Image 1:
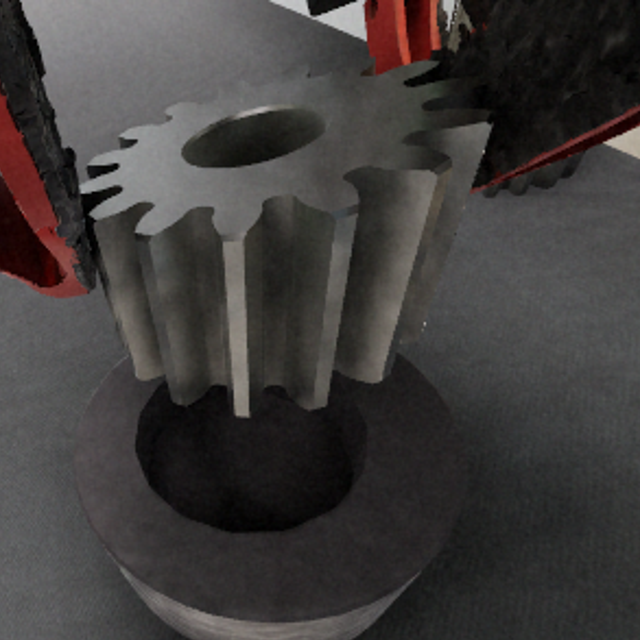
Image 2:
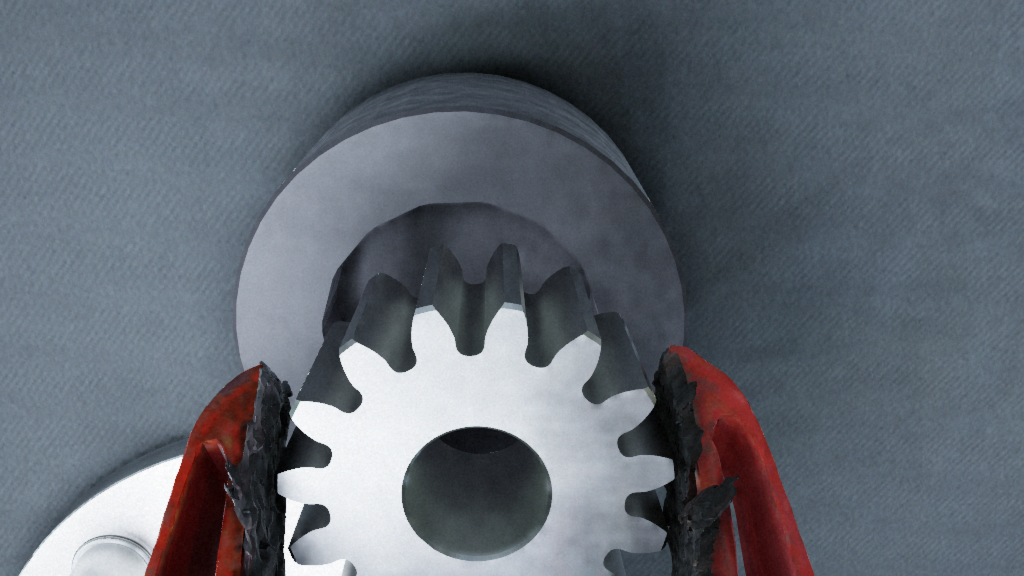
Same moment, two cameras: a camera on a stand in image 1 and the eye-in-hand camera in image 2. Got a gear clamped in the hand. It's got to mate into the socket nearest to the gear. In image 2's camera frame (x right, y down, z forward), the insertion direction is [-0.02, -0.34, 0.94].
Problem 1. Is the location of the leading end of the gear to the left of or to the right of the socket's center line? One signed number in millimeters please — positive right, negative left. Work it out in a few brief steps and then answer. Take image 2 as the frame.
Leading end at (479, 399), socket at (461, 335)
Gap along the axis ≈ 27.3 mm
Pushed straight in, it lands at (482, 320)
Its miss has a component of 20.1 px right
Scale that way ≈ 6.4 px/mm
Offset = 20.1 / 6.4 = 3.1 mm
Final answer: 3.1
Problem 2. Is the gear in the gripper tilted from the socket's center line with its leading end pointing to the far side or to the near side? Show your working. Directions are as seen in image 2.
Leading end at (479, 399)
20 mm back along its center line: (477, 472)
If it were straight, that would be at (477, 481)
The difference has a component of 9.2 px to the near side
At about 7.94 px/mm, that's 9.2 / 7.94 = 1.2 mm
Its back end leans asin(1.2 / 20) = 3° that way, so its leading end points to the far side
Final answer: Far side
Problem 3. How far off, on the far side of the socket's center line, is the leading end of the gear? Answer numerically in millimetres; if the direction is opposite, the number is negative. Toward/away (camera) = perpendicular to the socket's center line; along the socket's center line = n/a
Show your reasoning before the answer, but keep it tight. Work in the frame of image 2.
Image 2: leading end at (479, 399), socket at (461, 335)
Image 1: leading end at (254, 312), socket at (241, 429)
Let g be the gap along the axis, d the offset away from image 2's camera, and s the offset to the right in image 2
s ≈ 3.1 mm
In image 2 it looks 8.1 mm out along the axis: 0.39 g + 0.92 d - 0.02 s = 8.1
In image 1 it looks 18.1 mm out along the axis: 0.56 g - 0.81 d + 0.17 s = 18.1
Solving: g = 27.4 mm, d = -2.7 mm
Final answer: -2.7
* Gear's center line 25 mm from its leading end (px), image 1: (252, 136)
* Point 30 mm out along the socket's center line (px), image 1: (237, 315)
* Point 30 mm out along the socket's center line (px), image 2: (453, 426)
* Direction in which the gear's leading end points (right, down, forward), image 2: [-0.02, -0.29, 0.96]
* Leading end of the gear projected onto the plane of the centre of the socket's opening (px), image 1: (254, 416)
